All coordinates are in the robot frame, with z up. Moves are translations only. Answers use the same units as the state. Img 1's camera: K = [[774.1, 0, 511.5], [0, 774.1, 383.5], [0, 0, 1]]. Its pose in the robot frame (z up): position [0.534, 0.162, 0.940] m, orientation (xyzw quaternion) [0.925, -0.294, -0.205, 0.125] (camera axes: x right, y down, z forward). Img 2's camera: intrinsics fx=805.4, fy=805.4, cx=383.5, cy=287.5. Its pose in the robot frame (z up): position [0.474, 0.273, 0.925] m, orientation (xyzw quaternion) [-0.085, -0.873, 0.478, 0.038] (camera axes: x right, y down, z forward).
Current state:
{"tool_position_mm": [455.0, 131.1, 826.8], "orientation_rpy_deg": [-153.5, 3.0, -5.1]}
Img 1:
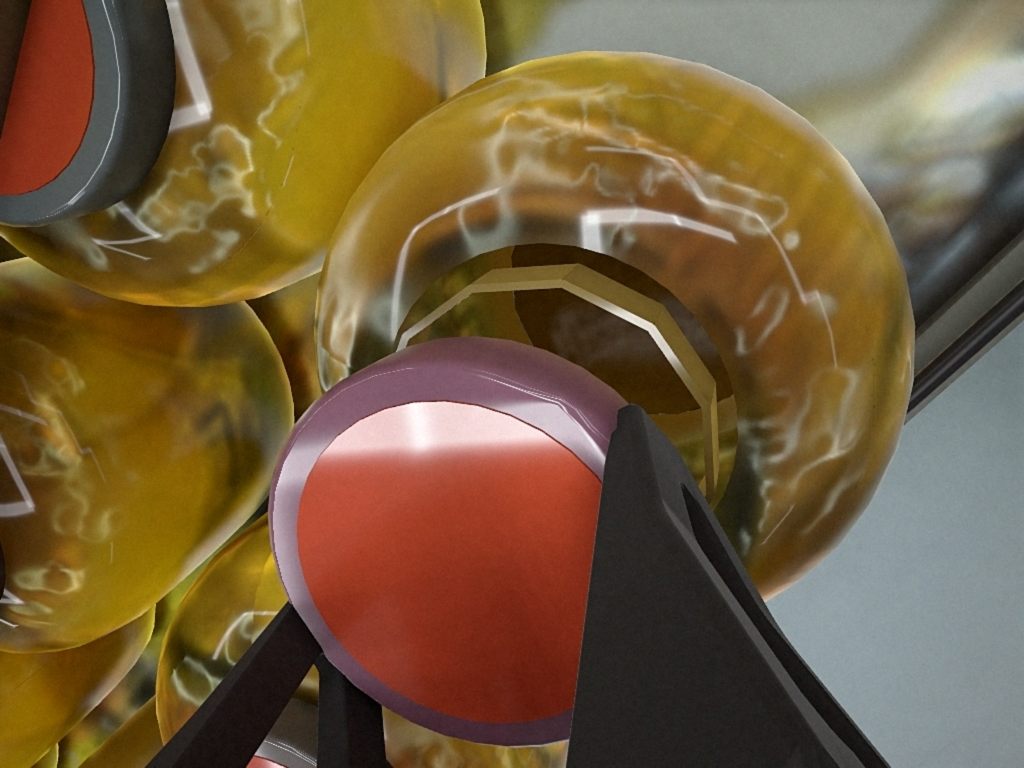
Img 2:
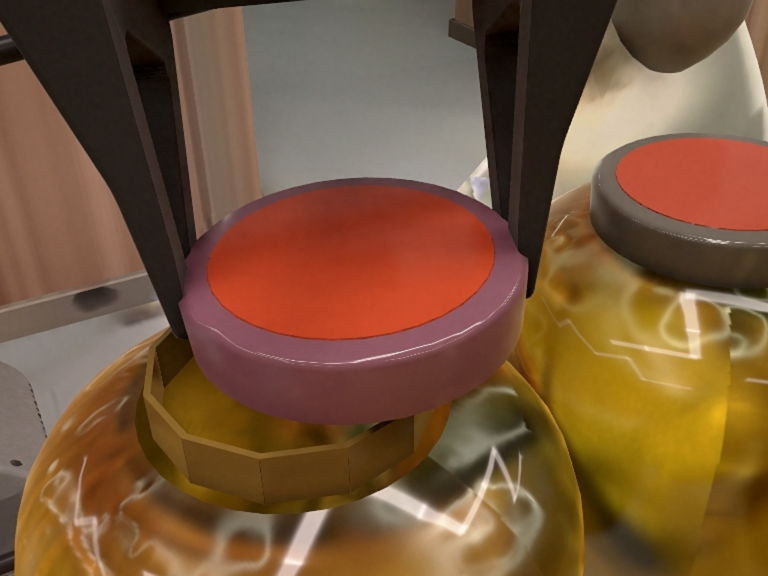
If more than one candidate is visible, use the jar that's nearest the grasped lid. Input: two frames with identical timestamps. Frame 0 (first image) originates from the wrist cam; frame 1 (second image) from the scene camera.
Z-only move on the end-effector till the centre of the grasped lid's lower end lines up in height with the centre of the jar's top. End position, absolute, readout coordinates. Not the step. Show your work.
Now at [455.0, 131.1, 826.8]
Move by [0.0, 0.0, -4.8]
x: 455.0 + 0.0 = 455.0
y: 131.1 + 0.0 = 131.1
z: 826.8 - 4.8 = 822.0
Answer: [455.0, 131.1, 822.0]
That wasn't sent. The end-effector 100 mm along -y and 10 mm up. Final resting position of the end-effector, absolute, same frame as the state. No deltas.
[455.0, 31.1, 836.8]
